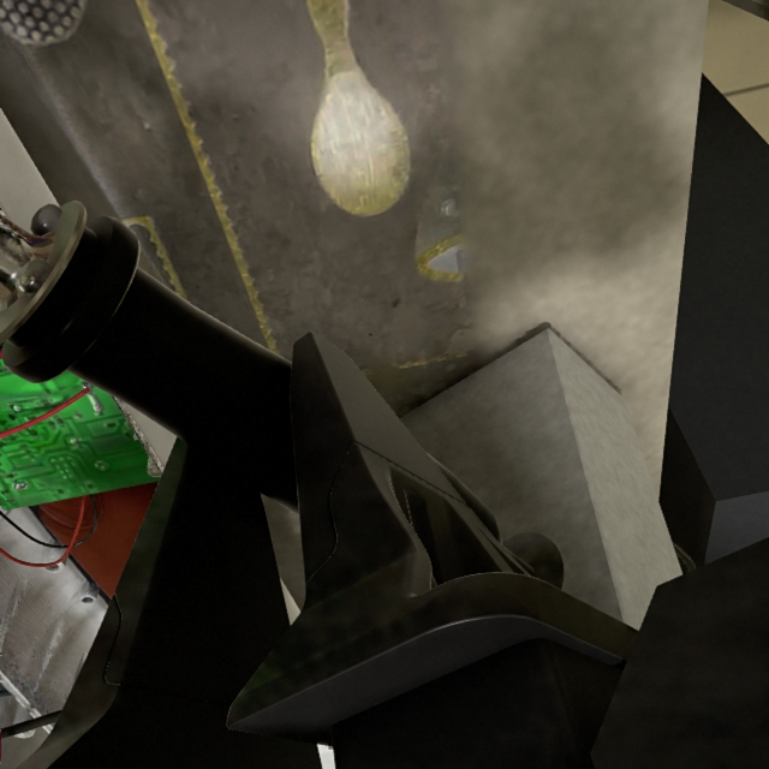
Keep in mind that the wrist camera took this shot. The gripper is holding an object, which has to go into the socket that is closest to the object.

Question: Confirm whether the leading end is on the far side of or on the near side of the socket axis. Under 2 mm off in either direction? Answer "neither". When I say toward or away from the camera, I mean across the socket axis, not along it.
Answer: near side
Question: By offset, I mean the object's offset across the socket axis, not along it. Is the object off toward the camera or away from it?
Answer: toward
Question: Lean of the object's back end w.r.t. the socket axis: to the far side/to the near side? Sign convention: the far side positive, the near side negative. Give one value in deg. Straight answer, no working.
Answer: -2.8
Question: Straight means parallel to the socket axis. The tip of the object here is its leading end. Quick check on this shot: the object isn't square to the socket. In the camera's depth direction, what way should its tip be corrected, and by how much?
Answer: Toward the camera, 2.8°
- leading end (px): (522, 579)
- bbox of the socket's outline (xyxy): [480, 532, 563, 629]
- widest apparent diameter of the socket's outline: 100 px
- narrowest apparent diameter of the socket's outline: 79 px
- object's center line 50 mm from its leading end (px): (392, 498)
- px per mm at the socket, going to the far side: 3.0
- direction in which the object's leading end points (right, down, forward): [0.64, 0.48, 0.60]
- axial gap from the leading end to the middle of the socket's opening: 17.8 mm
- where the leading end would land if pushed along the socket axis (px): (563, 603)
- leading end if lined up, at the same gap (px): (480, 556)
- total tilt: 3.0 degrees
